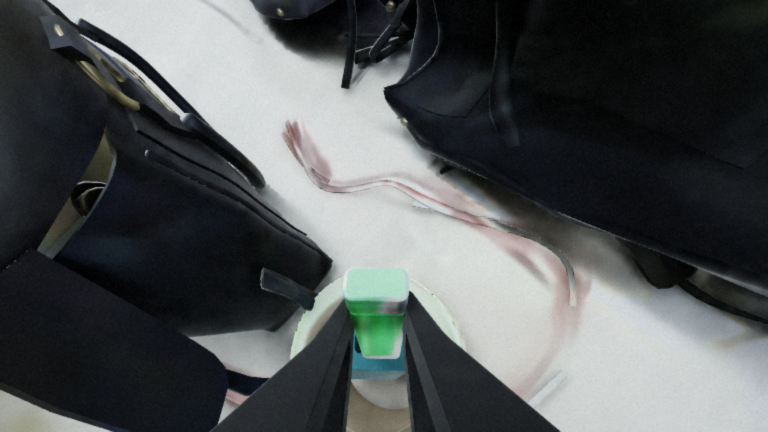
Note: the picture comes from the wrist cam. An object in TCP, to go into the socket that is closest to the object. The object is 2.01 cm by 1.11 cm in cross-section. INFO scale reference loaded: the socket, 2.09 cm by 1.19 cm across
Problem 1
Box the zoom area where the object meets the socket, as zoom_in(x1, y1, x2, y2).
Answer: zoom_in(330, 290, 470, 430)
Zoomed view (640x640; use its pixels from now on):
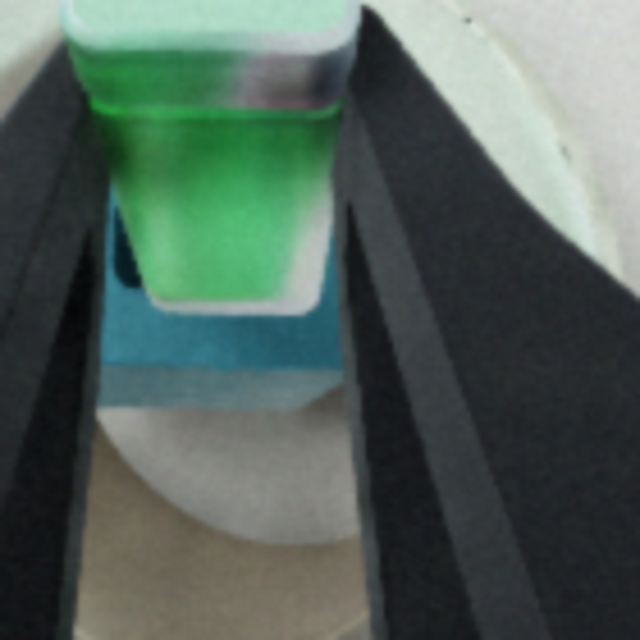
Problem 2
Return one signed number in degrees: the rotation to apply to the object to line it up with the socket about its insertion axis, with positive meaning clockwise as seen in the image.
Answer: -3
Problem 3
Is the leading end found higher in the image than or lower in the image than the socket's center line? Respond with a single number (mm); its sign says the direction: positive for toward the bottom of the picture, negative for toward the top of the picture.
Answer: 7
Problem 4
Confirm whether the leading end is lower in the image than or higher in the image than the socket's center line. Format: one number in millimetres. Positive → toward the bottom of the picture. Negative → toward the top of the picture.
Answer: 7
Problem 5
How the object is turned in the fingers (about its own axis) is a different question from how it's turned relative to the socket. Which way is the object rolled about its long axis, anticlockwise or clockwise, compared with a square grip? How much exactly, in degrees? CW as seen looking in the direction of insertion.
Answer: 2° clockwise
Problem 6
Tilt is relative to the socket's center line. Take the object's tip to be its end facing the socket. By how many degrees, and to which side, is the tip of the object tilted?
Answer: 14° to the right
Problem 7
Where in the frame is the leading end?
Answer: (234, 263)
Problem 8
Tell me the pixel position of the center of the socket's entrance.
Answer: (192, 241)
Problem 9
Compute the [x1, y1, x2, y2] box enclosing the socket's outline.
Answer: [111, 191, 271, 292]
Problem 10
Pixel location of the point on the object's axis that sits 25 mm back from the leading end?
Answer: (230, 208)
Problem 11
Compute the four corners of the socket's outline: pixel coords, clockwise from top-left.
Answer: (114, 191), (268, 197), (271, 292), (111, 288)
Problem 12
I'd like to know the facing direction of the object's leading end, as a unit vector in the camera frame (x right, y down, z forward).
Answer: [0.01, 0.58, 0.82]
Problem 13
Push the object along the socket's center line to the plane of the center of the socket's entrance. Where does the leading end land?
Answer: (199, 299)
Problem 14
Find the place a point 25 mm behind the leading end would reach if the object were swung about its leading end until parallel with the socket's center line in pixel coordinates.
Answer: (289, 207)
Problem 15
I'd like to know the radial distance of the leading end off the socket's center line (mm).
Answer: 7
